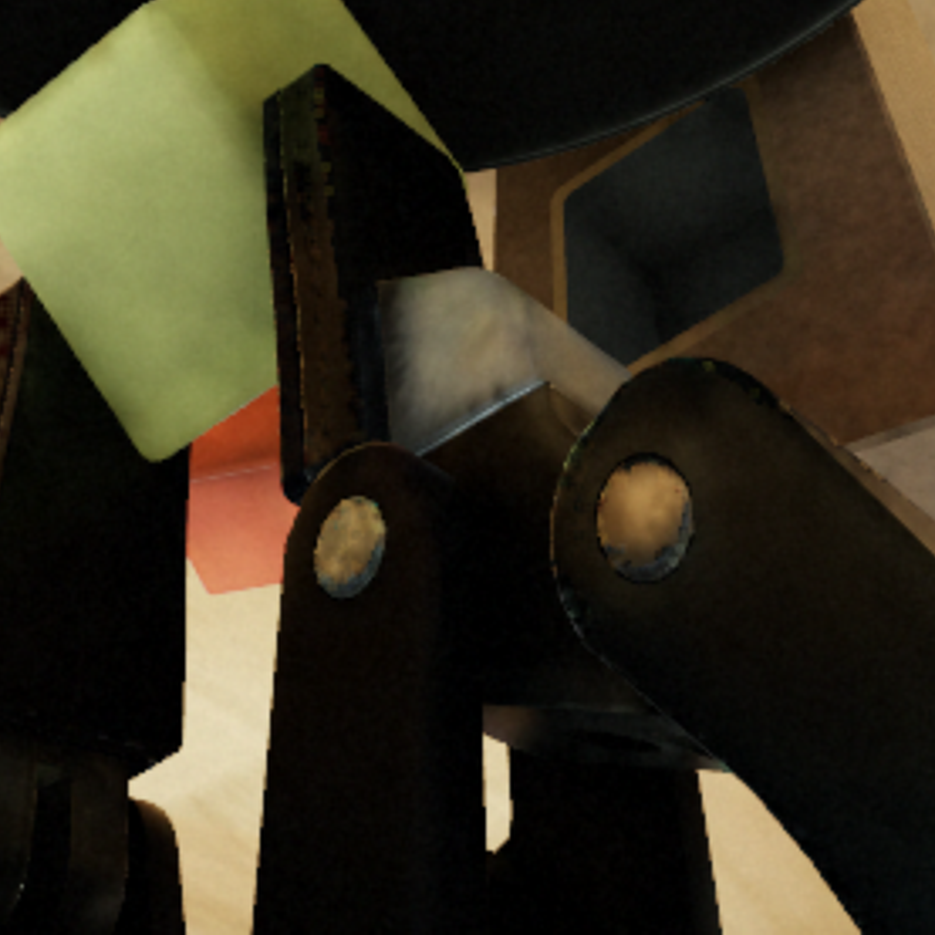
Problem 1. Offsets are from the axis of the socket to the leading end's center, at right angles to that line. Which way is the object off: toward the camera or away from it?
Toward the camera, 9 mm.
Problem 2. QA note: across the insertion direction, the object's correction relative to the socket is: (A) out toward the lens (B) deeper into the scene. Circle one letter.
B
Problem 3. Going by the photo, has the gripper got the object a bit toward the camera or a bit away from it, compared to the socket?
A bit toward the camera, 9 mm.
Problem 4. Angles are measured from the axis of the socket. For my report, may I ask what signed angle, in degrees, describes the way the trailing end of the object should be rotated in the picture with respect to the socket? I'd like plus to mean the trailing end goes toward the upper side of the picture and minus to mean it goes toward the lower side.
-13°
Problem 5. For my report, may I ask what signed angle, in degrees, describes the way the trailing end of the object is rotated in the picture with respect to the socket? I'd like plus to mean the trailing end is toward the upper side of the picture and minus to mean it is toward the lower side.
+13°
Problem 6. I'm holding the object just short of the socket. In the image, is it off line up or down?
down
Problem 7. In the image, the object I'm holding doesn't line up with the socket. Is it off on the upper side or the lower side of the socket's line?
lower
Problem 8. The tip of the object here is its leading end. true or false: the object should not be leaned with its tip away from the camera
false
